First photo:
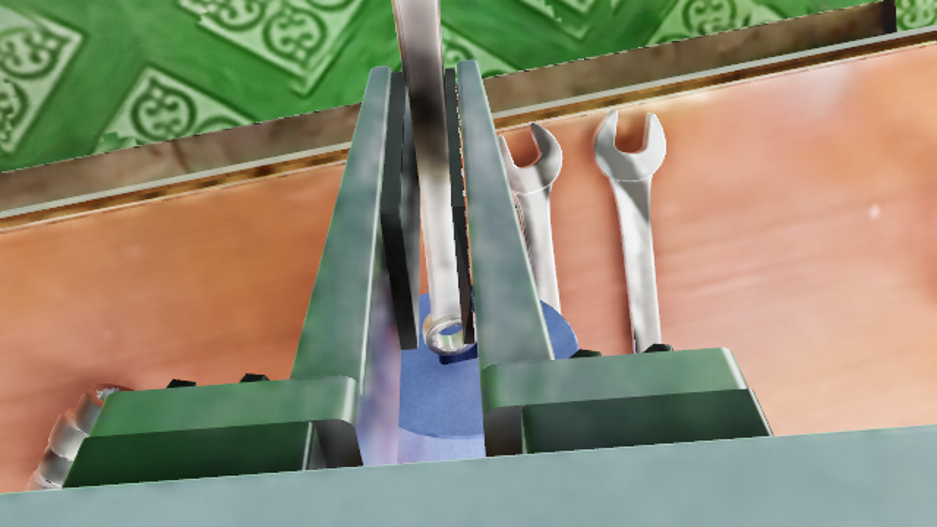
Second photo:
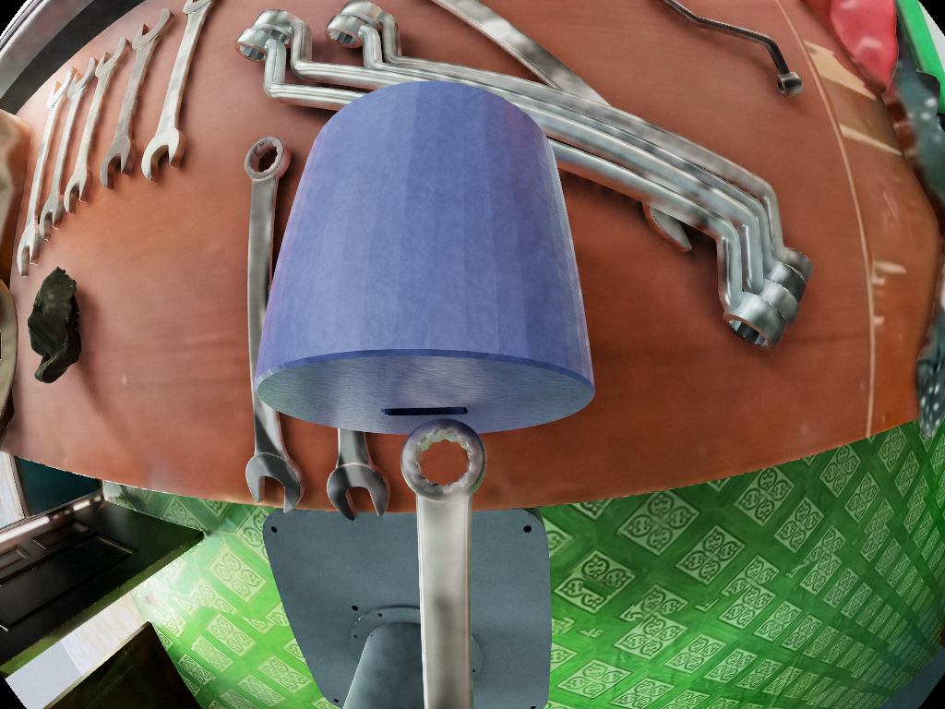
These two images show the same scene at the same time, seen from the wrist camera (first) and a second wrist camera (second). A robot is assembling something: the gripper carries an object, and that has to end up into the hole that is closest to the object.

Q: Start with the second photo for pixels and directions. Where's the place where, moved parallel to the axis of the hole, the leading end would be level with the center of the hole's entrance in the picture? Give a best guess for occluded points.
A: (443, 411)
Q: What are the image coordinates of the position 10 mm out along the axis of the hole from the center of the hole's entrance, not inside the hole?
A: (424, 466)
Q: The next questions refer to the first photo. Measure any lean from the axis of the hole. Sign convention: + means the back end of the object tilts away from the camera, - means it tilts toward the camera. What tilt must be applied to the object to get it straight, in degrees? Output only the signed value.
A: +7
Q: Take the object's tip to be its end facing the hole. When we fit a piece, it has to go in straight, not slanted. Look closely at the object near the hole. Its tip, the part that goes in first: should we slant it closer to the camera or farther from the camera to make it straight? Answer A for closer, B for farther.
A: A
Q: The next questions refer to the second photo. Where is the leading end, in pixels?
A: (443, 420)
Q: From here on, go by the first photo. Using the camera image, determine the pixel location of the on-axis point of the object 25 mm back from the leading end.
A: (445, 283)
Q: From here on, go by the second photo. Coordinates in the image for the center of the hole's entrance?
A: (424, 411)
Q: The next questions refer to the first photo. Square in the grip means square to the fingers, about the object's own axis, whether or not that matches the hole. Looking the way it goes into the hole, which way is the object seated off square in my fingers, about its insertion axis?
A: Counterclockwise
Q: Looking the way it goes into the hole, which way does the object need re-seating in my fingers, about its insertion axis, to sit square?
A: Clockwise
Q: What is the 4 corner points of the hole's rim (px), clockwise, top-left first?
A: (436, 349), (492, 338), (497, 353), (440, 365)
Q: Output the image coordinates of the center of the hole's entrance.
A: (466, 351)
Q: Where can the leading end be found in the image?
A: (453, 349)
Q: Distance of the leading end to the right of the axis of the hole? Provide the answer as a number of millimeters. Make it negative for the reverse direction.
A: -3.5
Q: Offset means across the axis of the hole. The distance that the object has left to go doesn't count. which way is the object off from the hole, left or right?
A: left
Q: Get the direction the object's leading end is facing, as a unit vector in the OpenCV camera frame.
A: [0.06, 0.73, 0.68]
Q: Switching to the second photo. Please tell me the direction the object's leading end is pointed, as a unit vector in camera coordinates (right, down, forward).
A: [-0.03, -0.89, 0.46]
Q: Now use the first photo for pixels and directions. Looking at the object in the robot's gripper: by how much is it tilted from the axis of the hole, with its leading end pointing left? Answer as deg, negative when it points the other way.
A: 0
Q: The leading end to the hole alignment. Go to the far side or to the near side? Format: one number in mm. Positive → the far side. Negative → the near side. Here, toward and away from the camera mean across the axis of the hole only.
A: +0.2
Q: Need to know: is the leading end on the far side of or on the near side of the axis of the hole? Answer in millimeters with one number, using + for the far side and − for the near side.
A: -0.2
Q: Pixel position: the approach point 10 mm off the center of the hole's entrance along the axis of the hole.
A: (463, 323)
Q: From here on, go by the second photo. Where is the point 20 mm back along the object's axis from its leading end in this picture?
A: (444, 532)
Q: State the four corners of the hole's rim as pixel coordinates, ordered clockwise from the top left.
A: (377, 408), (466, 406), (468, 414), (387, 415)
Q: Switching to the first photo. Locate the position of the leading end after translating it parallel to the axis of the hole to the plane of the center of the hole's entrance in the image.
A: (454, 353)
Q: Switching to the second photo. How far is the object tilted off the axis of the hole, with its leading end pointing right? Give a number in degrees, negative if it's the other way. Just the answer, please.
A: 0
